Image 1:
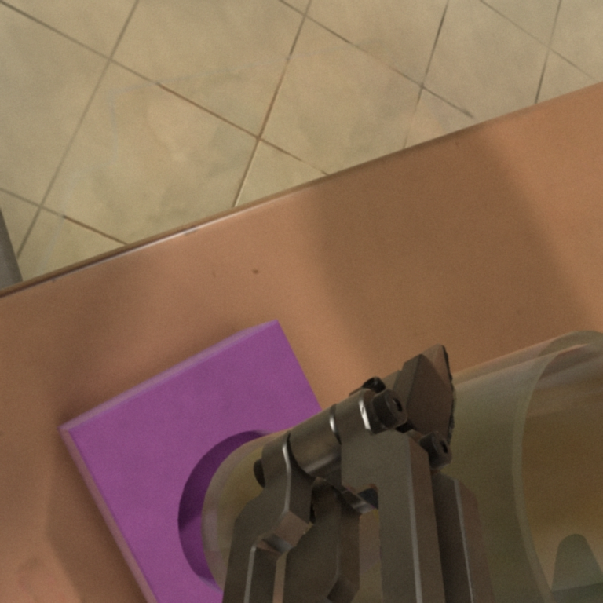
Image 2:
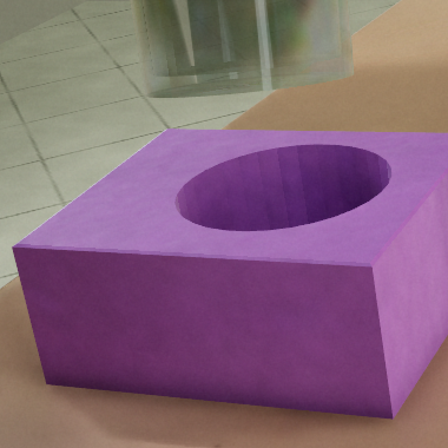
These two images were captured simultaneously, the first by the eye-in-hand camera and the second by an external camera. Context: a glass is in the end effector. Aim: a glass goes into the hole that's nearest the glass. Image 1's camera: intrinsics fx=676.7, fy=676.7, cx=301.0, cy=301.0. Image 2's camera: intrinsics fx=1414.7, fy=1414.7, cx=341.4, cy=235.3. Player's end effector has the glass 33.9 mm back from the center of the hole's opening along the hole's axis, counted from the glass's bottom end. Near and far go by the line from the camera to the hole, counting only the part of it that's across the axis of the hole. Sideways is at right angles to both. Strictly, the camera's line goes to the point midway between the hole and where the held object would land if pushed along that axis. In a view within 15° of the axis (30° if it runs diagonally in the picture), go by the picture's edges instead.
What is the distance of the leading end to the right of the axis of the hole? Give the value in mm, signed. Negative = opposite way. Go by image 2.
-5.1
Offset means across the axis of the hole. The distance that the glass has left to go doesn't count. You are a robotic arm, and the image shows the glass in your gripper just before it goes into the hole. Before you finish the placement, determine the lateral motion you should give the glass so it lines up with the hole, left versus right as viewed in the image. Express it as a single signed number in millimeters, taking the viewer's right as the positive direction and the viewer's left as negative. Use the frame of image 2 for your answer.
+5.1 mm
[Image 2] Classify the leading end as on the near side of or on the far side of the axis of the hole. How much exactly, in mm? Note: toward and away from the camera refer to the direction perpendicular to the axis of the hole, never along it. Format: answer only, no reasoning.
Near side, 1.7 mm
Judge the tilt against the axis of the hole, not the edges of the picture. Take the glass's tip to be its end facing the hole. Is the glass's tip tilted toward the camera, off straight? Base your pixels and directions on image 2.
Yes.
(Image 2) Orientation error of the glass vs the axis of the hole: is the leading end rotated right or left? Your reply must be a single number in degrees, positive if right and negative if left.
-3
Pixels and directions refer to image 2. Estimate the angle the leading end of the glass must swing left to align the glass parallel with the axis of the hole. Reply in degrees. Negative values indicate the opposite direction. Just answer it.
-3
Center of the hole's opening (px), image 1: (258, 513)
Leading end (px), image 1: (278, 523)
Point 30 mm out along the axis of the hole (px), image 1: (287, 524)
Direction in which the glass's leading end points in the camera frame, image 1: [-0.56, 0.29, 0.78]
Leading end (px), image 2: (249, 84)
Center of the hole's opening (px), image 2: (283, 184)
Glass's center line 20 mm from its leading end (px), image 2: (242, 15)
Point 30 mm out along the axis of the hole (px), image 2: (268, 92)
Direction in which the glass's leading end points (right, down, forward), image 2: [0.10, 0.98, 0.18]
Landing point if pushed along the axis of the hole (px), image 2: (267, 189)
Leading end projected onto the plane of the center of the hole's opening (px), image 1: (246, 510)
